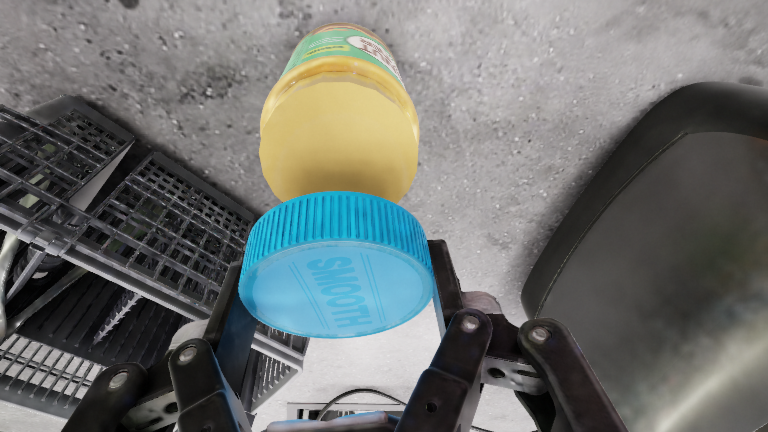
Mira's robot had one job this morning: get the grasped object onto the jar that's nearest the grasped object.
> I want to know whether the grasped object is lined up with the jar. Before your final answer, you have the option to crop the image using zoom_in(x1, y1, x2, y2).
zoom_in(90, 10, 490, 410)
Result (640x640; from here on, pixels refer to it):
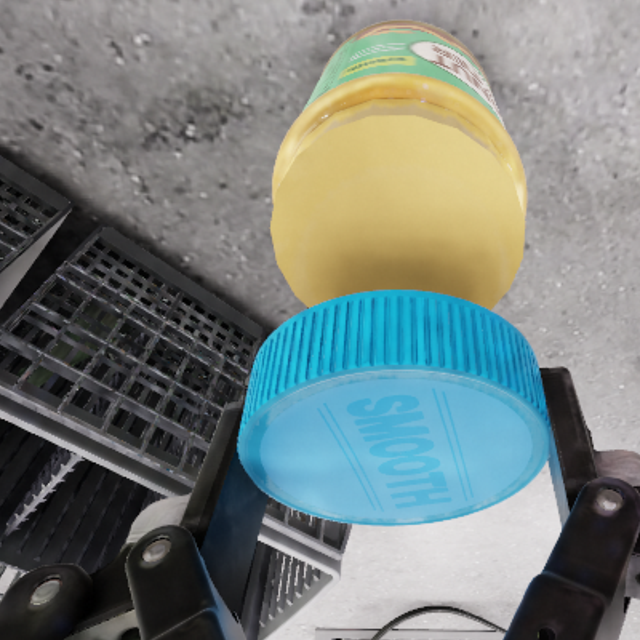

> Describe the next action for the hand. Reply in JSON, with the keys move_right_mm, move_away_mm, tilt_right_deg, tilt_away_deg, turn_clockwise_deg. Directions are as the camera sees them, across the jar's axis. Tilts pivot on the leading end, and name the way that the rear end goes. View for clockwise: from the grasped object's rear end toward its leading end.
{"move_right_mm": -1.2, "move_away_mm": -28.0, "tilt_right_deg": -1, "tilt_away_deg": -13, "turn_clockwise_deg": 0}

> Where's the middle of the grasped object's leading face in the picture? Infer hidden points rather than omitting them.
x=399, y=389

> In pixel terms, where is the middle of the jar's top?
x=400, y=243

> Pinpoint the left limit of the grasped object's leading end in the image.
x=253, y=388

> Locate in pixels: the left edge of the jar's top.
x=269, y=235

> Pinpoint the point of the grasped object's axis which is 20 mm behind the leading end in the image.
x=399, y=458

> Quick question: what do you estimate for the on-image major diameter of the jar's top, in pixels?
256 px

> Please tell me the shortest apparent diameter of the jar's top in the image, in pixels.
229 px

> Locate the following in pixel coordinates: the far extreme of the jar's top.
x=396, y=345

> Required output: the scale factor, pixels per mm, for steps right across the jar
3.8

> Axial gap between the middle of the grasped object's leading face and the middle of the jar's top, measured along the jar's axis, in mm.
26.2 mm

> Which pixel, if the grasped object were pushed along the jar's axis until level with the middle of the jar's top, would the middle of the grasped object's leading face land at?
x=401, y=330

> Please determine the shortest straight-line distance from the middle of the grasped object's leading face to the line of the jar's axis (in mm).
28.0 mm
